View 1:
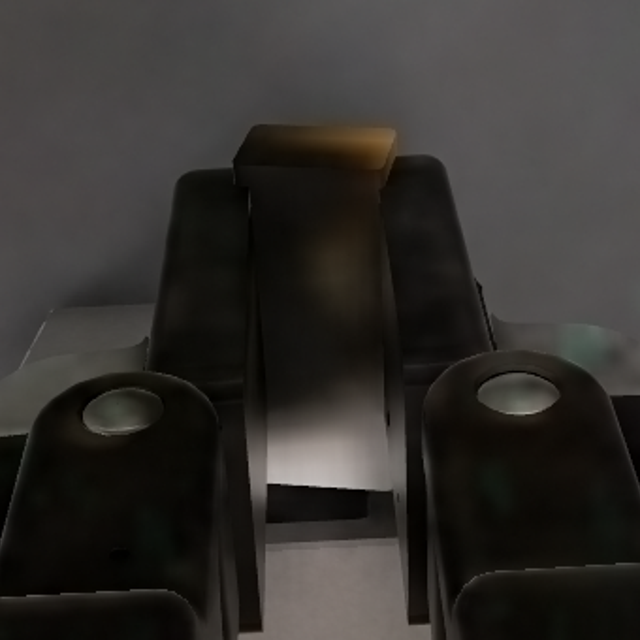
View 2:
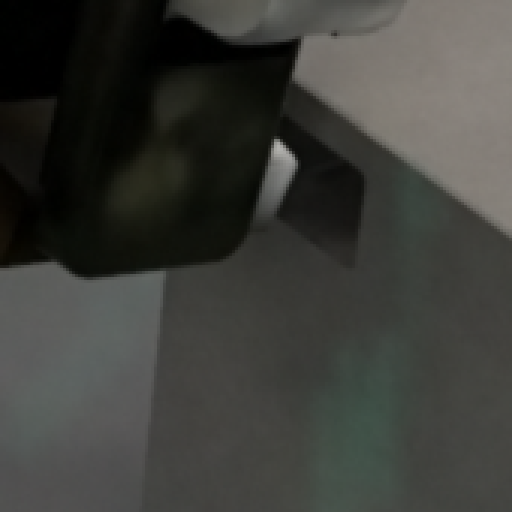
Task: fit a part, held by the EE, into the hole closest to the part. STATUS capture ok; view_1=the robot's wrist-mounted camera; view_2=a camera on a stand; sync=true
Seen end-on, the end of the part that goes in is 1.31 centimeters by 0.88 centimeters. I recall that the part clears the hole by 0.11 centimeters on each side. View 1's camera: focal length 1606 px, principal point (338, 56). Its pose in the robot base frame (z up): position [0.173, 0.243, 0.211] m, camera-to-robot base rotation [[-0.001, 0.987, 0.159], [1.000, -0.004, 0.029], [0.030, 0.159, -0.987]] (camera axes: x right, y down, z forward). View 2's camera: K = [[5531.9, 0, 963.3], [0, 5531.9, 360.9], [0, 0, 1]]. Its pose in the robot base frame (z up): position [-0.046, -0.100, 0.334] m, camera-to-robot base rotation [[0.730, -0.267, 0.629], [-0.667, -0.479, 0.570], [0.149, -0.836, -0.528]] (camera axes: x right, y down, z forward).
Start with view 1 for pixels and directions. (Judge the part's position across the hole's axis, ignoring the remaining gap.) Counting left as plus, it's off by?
-4.1 mm

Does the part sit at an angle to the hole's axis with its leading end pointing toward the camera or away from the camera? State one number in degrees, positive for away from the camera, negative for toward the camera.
11.1

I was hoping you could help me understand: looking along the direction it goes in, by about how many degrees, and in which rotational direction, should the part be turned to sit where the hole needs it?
10.4° counterclockwise

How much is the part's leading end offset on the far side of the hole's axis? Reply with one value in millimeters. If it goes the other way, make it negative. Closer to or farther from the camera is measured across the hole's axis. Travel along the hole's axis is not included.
-2.7

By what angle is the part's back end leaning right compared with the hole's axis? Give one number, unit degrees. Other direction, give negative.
0.2

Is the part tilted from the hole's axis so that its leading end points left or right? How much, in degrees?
Left, 0.2°

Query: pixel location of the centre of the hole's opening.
(289, 497)

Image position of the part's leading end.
(331, 459)

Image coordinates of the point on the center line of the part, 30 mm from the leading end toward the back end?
(318, 165)

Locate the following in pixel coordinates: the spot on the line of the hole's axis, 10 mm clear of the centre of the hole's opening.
(283, 397)

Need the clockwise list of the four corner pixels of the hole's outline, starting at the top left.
(213, 476), (368, 469), (371, 518), (205, 526)

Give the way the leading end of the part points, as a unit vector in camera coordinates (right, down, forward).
[0.04, 0.94, 0.35]

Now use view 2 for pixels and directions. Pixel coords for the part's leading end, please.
(242, 154)

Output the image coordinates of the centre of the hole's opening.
(307, 185)

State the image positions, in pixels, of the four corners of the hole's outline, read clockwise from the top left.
(261, 98), (366, 174), (354, 274), (250, 197)

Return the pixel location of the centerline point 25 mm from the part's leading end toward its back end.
(31, 181)

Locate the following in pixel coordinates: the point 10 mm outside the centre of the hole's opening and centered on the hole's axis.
(223, 215)

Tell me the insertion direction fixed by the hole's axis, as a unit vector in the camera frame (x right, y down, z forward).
[0.69, -0.29, 0.66]

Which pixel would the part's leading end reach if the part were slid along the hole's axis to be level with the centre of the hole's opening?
(281, 141)

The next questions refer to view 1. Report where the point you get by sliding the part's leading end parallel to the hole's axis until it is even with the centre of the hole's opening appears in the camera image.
(334, 506)

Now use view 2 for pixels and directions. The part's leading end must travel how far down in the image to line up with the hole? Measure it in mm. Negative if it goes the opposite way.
4.7

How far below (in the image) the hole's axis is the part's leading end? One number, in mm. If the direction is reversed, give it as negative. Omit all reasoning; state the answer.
-4.7
